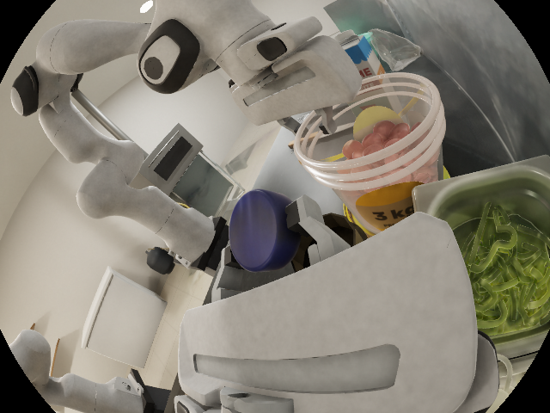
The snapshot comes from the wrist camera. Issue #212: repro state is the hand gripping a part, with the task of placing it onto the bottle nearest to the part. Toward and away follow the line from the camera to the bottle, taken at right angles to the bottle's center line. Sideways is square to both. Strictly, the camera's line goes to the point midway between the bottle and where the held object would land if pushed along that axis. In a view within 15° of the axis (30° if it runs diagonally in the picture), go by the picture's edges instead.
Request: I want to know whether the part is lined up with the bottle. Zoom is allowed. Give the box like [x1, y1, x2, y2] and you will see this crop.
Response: [200, 180, 420, 400]
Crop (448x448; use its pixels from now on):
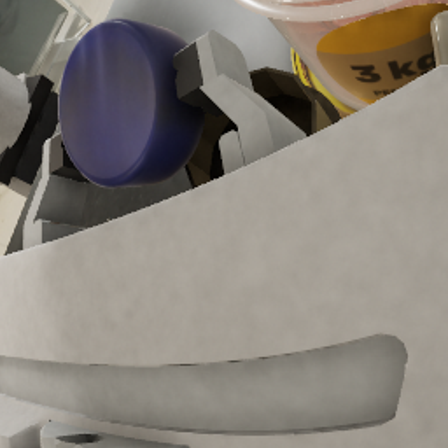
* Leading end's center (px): (145, 105)
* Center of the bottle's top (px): (245, 131)
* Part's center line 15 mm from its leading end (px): (112, 103)
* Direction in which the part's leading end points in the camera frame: [0.71, 0.13, 0.69]
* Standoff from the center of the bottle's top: 16 mm
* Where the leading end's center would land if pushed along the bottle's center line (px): (170, 125)
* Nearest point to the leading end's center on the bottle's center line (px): (221, 108)

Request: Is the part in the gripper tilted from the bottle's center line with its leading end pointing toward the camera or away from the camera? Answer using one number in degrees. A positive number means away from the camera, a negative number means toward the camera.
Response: 14

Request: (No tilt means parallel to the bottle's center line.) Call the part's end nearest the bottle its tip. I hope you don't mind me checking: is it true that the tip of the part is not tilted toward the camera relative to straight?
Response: Yes

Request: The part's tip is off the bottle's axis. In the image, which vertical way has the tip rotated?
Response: Up

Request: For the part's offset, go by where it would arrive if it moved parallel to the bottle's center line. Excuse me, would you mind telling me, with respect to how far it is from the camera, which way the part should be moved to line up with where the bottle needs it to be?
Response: Nearer the camera
